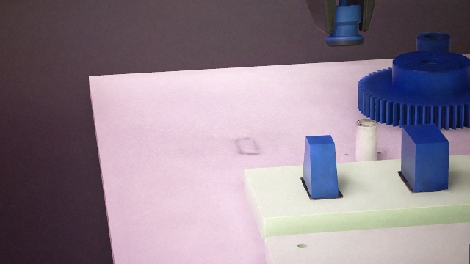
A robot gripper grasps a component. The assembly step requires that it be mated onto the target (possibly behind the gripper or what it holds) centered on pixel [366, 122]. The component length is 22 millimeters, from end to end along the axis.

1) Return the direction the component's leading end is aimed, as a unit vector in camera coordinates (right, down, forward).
[0.05, 0.99, 0.10]
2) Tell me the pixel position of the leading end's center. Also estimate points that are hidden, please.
(344, 45)
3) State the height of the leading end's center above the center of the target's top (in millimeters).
31.1 mm
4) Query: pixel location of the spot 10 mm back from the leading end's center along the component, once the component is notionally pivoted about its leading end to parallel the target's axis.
(344, 19)
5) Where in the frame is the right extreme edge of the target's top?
(378, 122)
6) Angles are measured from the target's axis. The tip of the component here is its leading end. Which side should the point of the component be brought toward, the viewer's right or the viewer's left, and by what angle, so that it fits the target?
The viewer's left, 3°
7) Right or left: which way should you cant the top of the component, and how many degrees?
Right, 3 degrees
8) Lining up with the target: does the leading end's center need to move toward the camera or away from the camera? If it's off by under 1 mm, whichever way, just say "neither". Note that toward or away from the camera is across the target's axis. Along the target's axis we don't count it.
Away
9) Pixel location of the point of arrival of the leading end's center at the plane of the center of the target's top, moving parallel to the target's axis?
(344, 123)
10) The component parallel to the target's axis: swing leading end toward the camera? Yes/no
No
